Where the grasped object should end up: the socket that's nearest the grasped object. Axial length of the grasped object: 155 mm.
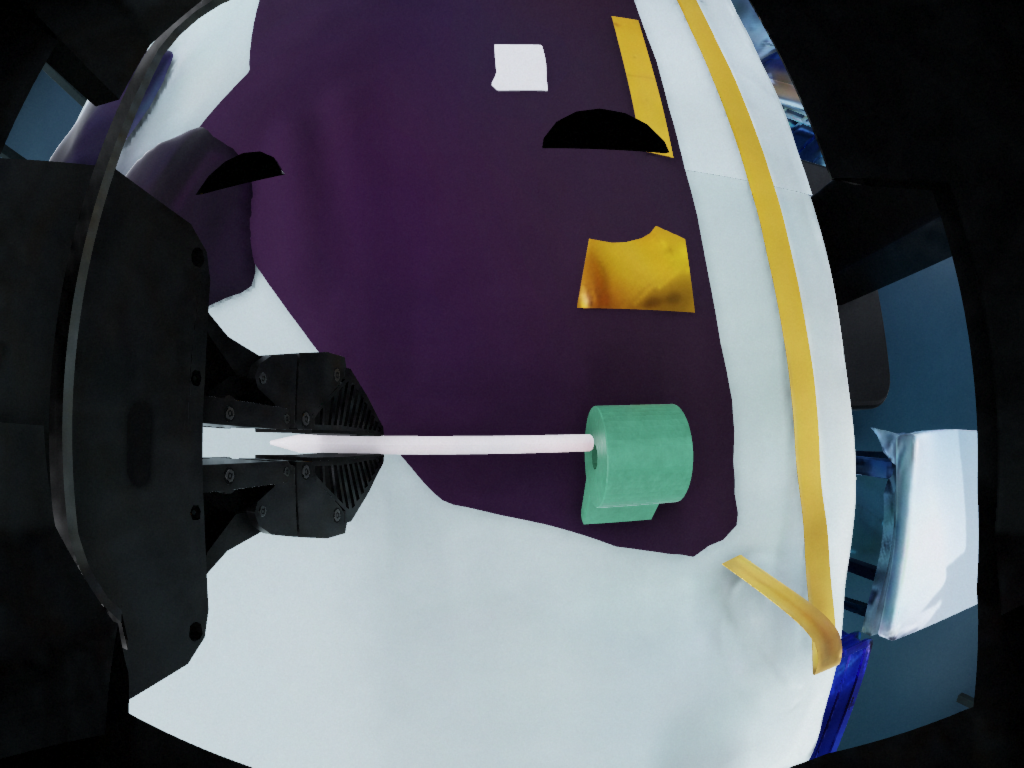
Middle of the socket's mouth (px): (594, 456)
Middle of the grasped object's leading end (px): (591, 442)
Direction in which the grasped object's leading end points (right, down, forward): [0.98, 0.01, 0.19]
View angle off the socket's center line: 77°
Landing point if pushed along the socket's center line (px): (593, 442)
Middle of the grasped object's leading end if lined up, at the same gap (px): (592, 457)
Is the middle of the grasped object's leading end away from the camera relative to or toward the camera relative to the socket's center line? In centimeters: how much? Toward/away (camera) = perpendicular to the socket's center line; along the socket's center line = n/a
Unclear from this view: somewhere between 0.00 cm and 1.00 cm away. A closer look or another angle would help.
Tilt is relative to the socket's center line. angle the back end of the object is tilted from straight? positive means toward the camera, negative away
+9°
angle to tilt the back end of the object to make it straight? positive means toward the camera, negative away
-9°
